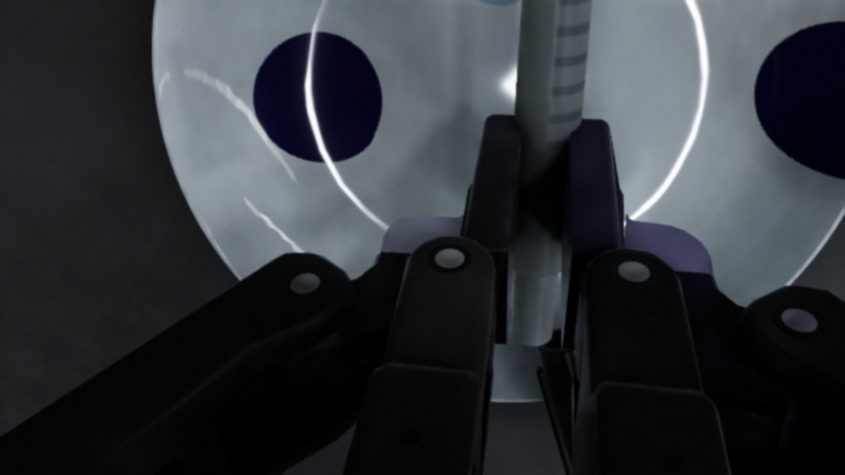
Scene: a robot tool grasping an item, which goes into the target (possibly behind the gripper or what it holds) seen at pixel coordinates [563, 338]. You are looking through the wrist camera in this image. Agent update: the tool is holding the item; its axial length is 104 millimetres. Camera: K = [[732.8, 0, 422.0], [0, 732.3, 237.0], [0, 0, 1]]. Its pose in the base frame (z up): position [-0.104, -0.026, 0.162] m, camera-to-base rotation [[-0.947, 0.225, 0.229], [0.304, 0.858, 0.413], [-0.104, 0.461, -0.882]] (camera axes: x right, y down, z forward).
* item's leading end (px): (531, 332)
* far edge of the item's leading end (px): (529, 320)
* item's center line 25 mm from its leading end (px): (539, 230)
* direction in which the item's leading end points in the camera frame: [0.02, 0.85, 0.52]
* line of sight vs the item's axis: 51 degrees
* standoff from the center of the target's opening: 5.5 mm
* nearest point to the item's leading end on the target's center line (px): (557, 315)
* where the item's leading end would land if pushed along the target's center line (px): (537, 356)
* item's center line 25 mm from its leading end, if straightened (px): (500, 221)
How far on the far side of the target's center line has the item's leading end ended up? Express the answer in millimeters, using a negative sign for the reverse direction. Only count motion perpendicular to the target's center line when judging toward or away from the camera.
-5.3
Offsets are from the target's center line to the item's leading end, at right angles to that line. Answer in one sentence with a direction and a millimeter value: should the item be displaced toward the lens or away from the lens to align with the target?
It should be displaced 5.3 mm away from the lens.
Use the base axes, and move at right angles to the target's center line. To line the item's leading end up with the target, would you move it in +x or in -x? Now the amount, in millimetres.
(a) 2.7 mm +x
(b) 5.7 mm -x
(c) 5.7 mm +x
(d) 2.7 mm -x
b
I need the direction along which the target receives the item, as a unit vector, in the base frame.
[0.00, 0.99, 0.16]
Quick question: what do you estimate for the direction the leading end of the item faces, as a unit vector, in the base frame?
[0.29, 0.95, -0.07]
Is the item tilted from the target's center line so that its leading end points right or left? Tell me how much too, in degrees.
16 degrees left
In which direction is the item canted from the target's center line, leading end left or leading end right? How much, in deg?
16 degrees left
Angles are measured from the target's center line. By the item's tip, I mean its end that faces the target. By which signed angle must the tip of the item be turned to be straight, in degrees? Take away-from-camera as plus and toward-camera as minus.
-15°
